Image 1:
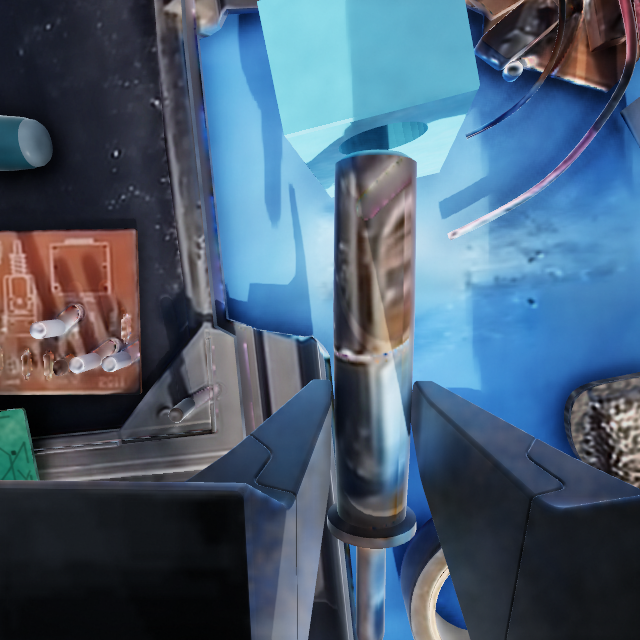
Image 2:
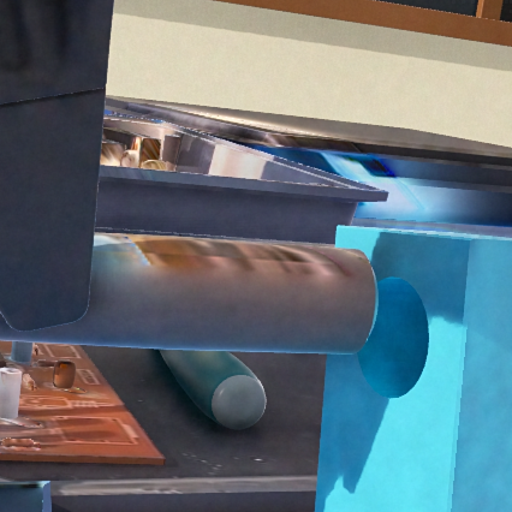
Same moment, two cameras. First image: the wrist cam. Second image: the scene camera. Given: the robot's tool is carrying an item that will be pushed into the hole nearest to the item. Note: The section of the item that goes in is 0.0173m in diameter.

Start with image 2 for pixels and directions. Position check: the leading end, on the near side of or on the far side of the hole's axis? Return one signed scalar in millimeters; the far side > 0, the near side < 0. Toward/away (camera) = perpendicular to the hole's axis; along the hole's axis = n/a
1.7
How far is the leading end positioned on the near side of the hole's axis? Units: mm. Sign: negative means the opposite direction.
-1.7
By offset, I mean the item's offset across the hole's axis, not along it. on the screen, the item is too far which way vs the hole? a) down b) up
b
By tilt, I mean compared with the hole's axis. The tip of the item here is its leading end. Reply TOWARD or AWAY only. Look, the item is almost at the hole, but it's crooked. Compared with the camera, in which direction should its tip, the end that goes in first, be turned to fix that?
AWAY
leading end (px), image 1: [375, 157]
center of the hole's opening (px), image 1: [382, 139]
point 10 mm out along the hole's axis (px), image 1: [391, 184]
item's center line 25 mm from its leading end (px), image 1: [374, 276]
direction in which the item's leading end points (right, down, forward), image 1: [0.00, -1.00, -0.09]
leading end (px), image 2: [361, 301]
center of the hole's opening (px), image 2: [391, 337]
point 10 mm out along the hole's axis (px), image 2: [340, 337]
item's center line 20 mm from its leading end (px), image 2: [245, 296]
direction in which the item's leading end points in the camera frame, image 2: [0.94, 0.04, 0.33]
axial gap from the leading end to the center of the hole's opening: 4.7 mm
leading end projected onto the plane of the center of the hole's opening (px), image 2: [385, 302]
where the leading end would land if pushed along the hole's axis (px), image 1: [371, 135]
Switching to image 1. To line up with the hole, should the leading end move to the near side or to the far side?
far side
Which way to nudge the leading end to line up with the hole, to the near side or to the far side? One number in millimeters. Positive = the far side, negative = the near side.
5.6
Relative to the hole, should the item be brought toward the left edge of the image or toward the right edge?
It should be brought toward the right edge.
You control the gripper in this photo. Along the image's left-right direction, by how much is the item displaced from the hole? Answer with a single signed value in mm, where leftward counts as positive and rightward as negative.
+2.2 mm
